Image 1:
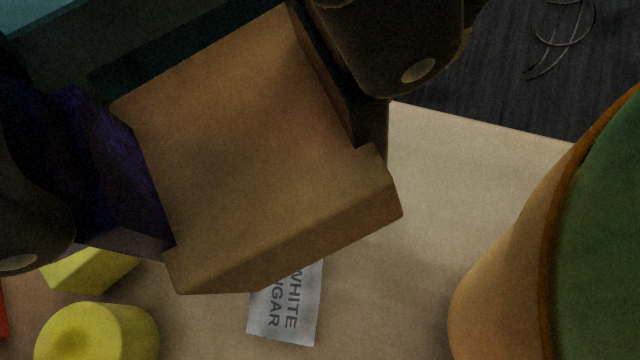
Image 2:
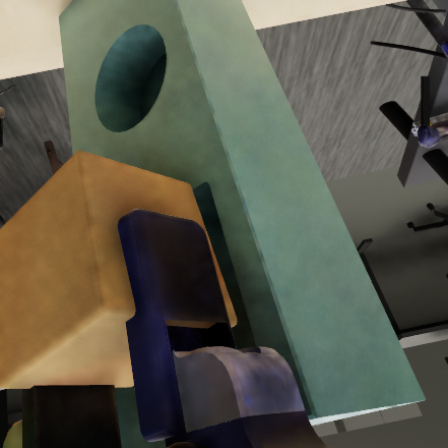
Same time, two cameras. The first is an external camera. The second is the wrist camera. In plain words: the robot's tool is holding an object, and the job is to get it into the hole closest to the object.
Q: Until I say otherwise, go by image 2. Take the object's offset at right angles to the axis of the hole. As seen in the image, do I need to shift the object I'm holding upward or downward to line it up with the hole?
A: downward
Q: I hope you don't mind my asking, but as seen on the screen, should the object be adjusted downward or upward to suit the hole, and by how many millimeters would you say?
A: Downward, 1 mm
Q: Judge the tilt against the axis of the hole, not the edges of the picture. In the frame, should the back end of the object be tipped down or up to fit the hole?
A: down
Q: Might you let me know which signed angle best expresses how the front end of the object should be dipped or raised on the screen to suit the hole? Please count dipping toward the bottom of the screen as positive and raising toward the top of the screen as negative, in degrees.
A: -3°
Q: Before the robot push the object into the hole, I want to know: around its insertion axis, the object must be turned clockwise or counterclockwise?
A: Clockwise
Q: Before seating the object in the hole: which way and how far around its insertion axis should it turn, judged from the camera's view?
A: clockwise 7°
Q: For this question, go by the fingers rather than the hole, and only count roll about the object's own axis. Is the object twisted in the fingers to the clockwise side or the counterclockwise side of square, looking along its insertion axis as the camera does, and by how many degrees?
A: the counterclockwise side, 6 degrees
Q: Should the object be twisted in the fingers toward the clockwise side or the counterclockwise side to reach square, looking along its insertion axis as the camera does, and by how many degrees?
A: the clockwise side, 6 degrees
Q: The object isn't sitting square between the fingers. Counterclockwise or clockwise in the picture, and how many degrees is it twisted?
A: Counterclockwise, 6°
